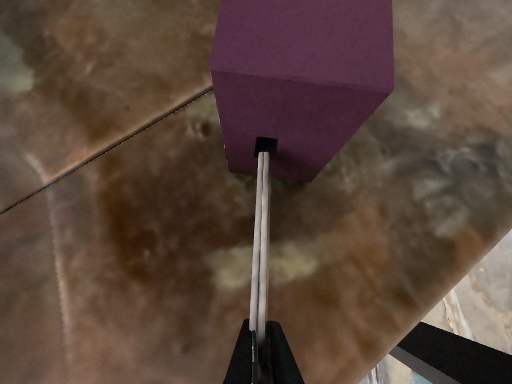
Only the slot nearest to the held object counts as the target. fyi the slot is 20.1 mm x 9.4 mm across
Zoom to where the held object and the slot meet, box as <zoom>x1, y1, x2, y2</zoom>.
<zoom>170, 120, 410, 360</zoom>
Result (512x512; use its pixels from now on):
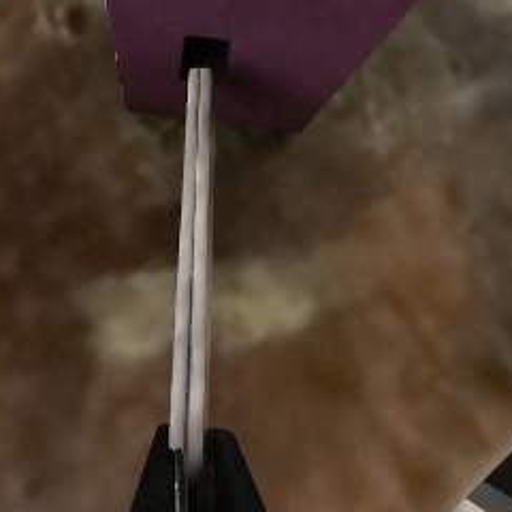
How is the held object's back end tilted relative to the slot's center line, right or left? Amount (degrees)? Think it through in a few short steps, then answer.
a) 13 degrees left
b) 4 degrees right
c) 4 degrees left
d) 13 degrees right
Leading end at (203, 83)
50 mm back along its center line: (192, 368)
If it were straight, that would be at (170, 366)
The difference has a component of 22.2 px right
At about 6.14 px/mm, that's 22.2 / 6.14 = 3.6 mm
Its back end leans asin(3.6 / 50) = 4° that way, so its leading end points left
So: b
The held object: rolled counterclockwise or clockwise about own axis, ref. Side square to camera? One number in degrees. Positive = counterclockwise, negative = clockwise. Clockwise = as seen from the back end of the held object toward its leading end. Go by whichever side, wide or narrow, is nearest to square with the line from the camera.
5
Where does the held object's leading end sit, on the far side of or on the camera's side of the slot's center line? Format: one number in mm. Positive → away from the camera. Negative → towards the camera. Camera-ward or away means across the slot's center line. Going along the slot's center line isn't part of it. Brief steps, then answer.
Leading end at (203, 83), slot at (206, 62)
Gap along the axis ≈ 3.0 mm
Pushed straight in, it lands at (204, 68)
Its miss has a component of 5.6 px away from the camera
Scale that way ≈ 2.22 px/mm
Offset = 5.6 / 2.22 = 2.5 mm
So: 2.5
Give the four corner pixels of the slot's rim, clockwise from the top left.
(183, 34), (239, 41), (225, 86), (179, 80)
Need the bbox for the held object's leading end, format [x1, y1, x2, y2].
[188, 66, 215, 98]
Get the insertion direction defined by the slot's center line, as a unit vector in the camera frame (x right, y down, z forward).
[0.12, -0.96, 0.25]
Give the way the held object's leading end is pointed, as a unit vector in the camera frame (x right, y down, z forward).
[0.05, -0.96, 0.27]
